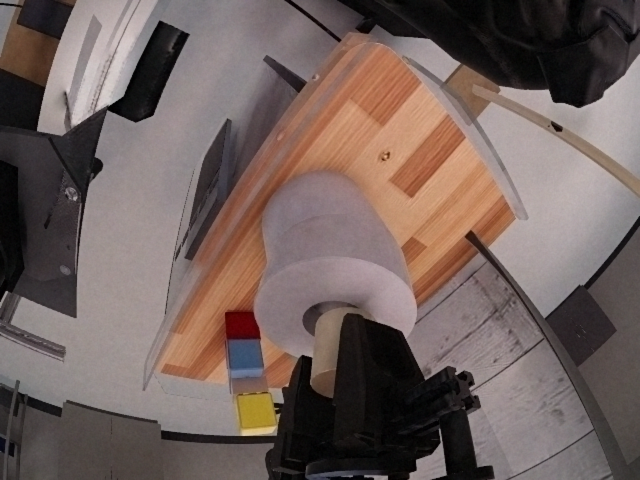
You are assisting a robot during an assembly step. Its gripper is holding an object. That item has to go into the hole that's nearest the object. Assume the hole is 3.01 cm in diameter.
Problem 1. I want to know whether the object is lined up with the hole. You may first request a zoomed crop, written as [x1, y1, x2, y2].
[290, 250, 450, 410]
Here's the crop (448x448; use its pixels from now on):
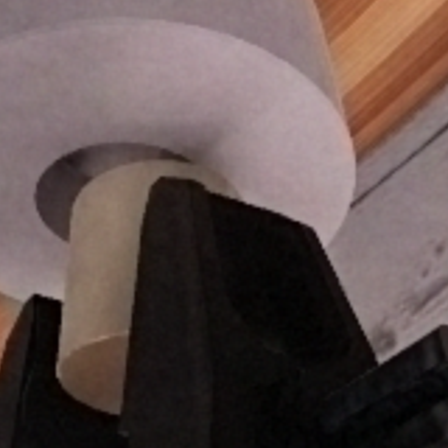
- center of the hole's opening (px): (124, 204)
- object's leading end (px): (158, 216)
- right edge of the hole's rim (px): (215, 206)
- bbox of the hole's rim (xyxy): [34, 142, 215, 257]
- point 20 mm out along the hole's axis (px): (119, 305)
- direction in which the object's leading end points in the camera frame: [0.06, -0.55, 0.83]
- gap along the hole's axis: 4.2 mm
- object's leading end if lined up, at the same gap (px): (123, 224)
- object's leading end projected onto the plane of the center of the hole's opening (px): (158, 196)
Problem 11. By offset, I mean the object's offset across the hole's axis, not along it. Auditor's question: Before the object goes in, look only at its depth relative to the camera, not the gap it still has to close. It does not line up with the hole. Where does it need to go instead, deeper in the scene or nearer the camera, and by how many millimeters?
Deeper in the scene, 2.4 mm
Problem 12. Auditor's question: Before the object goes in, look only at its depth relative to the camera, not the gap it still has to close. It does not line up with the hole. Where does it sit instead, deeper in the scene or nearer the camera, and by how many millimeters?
Nearer the camera, 2.4 mm
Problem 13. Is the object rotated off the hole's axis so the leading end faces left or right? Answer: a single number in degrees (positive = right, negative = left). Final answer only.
-0.7
